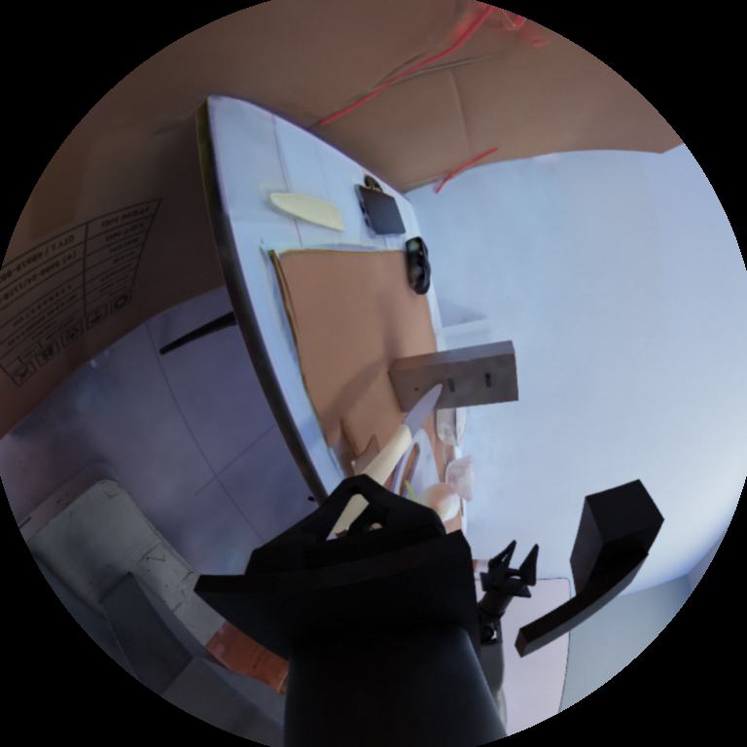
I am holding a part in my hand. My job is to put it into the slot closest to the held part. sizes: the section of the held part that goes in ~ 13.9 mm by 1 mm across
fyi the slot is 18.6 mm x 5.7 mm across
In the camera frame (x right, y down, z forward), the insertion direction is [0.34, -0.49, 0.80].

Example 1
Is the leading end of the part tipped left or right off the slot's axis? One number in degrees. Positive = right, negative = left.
10
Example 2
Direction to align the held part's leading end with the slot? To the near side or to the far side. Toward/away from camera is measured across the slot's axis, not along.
Far side
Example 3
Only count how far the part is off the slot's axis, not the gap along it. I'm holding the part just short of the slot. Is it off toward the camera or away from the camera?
It's off toward the camera.
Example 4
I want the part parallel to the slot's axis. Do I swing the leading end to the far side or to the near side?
Near side
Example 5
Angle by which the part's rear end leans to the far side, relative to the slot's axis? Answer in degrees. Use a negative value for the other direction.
-7
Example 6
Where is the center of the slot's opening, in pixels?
(451, 385)
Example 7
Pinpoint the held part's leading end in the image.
(441, 384)
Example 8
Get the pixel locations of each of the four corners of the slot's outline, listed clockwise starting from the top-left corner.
(447, 378), (452, 377), (455, 391), (450, 392)
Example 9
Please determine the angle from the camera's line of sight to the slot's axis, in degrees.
33
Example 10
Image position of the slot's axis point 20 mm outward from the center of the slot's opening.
(449, 395)
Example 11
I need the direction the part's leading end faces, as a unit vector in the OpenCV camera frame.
[0.49, -0.34, 0.80]
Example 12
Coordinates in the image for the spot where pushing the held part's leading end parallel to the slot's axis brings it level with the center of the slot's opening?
(442, 380)
